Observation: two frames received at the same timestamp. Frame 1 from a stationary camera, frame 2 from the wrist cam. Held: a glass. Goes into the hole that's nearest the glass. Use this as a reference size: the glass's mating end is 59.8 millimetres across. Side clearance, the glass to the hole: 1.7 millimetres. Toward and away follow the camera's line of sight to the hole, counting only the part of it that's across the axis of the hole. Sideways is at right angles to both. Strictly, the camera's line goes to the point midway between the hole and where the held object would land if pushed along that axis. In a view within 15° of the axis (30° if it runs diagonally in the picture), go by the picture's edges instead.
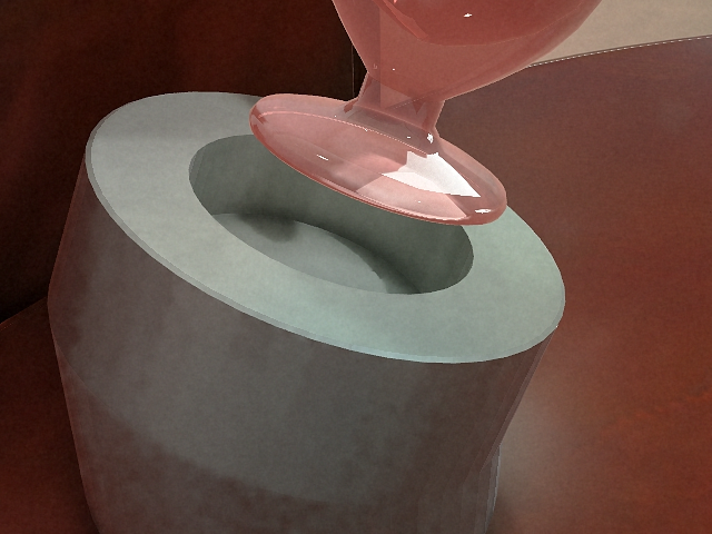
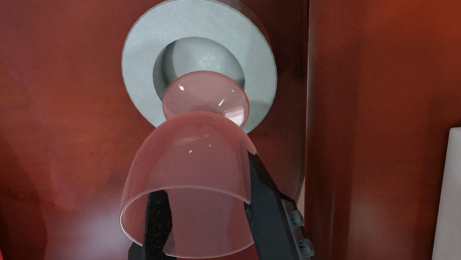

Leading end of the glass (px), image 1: [375, 167]
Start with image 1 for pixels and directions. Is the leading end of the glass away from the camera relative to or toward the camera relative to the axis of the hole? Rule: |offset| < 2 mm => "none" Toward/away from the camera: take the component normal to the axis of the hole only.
Away
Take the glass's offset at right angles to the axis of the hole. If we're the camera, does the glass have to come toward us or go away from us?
toward us
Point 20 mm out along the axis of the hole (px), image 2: [193, 98]
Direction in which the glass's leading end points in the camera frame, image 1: [-0.33, 0.88, 0.35]
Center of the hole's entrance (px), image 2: [198, 84]
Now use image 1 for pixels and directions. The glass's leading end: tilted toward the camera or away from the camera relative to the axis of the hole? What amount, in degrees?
7.0 degrees toward
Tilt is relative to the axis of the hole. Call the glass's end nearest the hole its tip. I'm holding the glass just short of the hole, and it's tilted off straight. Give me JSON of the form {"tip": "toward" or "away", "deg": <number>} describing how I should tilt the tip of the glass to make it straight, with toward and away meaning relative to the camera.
{"tip": "away", "deg": 7.0}
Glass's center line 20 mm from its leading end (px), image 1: [406, 83]
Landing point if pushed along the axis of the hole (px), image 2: [207, 104]
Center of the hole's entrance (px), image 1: [333, 208]
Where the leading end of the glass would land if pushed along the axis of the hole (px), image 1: [366, 189]
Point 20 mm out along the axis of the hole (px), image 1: [364, 125]
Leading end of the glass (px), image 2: [206, 108]
